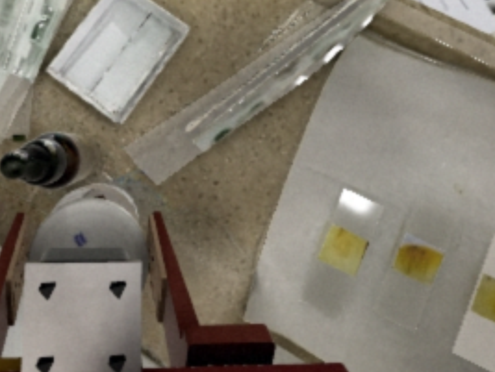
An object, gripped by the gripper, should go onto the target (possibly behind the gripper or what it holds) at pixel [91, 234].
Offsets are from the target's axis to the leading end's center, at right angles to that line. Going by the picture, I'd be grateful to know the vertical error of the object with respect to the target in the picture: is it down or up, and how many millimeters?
Down, 4 mm
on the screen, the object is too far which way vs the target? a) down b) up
a
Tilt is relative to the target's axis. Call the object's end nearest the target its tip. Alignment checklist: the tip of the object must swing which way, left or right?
right
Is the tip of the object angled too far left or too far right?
Too far left
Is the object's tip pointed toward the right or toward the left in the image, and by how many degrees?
Toward the left, 10°
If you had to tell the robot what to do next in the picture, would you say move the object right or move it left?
I'd say move it left.
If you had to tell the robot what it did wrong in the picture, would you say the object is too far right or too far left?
I'd say it's too far right.
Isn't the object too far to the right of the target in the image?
Yes
